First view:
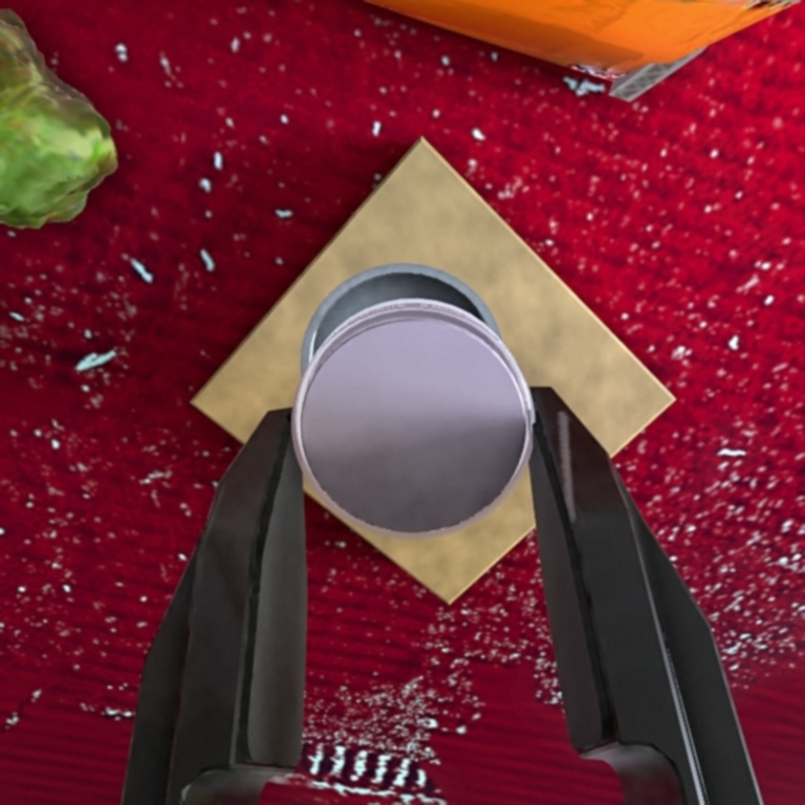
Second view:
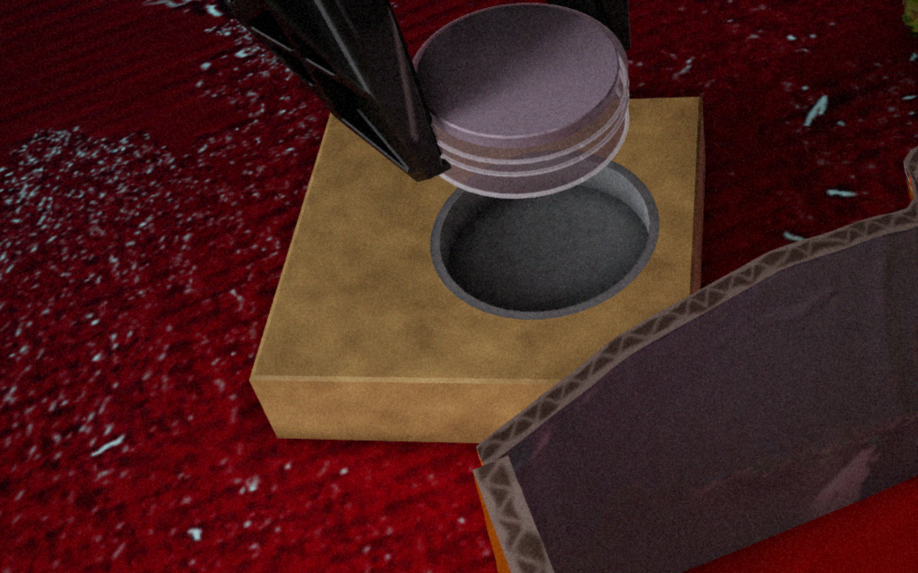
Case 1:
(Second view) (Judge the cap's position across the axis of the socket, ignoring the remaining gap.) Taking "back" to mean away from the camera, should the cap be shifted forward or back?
back
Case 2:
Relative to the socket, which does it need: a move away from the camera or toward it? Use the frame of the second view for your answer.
away
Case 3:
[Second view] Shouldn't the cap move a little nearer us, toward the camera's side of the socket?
No
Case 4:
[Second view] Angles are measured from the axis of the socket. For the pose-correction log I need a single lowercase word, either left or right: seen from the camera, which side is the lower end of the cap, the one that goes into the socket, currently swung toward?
left
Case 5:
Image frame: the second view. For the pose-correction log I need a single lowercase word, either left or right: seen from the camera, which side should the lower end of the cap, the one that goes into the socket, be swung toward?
right
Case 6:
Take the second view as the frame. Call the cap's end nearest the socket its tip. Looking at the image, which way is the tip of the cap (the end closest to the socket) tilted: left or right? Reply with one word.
left
